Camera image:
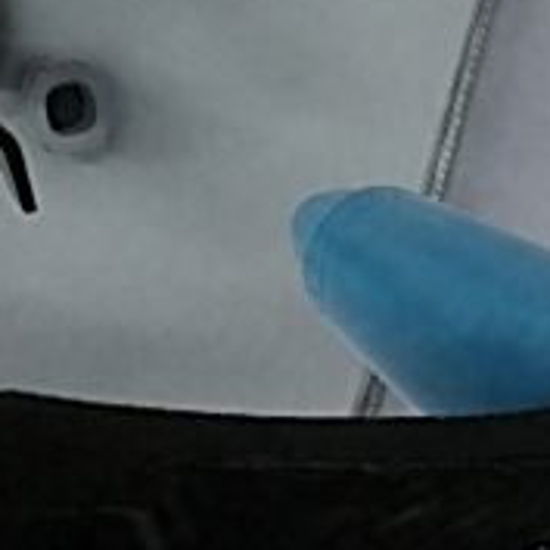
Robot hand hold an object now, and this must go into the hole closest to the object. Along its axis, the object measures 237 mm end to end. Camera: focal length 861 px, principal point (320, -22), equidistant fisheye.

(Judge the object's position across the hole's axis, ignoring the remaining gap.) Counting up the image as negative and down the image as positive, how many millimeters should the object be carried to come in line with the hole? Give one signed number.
-7 mm
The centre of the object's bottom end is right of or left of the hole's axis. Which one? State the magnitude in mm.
Right, 10 mm
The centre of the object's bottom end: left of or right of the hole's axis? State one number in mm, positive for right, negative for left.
10
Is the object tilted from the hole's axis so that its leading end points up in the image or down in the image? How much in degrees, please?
Up, 1°
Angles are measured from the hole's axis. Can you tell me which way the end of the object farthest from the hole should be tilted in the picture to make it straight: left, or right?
Right
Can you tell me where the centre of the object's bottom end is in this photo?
(321, 222)
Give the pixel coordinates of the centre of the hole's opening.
(71, 109)
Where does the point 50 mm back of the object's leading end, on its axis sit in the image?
(405, 280)
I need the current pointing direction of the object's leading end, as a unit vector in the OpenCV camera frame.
[-0.32, 0.04, 0.95]
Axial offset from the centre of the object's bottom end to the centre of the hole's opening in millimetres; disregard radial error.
Hard to tell from nearly end-on: about 232 to 277 mm. A look from the side would help.
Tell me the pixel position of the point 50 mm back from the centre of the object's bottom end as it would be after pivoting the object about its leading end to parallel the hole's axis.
(444, 269)
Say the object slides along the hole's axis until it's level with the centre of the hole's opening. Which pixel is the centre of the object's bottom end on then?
(91, 123)
